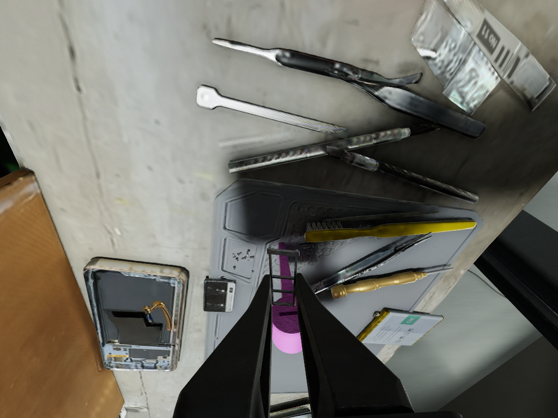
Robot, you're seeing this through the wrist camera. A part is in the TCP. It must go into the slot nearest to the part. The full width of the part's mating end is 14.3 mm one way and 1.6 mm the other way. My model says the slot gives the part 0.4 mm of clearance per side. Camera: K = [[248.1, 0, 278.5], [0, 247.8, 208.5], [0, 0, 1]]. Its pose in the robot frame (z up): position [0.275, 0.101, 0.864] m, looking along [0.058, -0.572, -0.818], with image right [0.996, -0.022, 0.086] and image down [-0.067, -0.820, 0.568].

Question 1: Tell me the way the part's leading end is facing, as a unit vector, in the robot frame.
[-0.02, -1.00, 0.09]

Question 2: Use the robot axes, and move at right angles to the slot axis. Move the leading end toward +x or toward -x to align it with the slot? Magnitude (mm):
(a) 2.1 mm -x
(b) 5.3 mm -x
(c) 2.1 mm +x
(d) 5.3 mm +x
d

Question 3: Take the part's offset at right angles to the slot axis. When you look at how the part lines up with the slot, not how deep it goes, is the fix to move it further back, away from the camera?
Yes

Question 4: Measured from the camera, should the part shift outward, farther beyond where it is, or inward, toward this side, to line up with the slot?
Outward

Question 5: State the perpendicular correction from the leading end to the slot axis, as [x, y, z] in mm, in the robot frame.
[5.3, 0.0, -3.0]

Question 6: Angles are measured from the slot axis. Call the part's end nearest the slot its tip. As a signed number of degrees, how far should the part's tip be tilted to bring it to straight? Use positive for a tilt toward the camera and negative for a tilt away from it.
-5°

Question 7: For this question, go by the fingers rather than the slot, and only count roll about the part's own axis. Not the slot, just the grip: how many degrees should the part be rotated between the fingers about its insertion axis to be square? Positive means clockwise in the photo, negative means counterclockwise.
-11°

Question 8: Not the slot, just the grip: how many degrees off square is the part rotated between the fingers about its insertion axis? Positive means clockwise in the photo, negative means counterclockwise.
11°

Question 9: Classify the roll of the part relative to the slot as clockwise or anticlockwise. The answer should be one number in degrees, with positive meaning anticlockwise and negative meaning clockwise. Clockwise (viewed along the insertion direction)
-14

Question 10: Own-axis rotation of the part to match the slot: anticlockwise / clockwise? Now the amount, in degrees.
14 degrees anticlockwise

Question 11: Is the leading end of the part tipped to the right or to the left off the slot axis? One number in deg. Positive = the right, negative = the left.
0
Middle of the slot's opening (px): (291, 313)
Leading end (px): (283, 305)
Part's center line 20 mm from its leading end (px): (282, 280)
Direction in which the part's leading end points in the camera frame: [0.01, 0.87, 0.50]
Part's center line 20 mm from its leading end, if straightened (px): (282, 283)
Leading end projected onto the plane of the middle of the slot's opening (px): (283, 318)
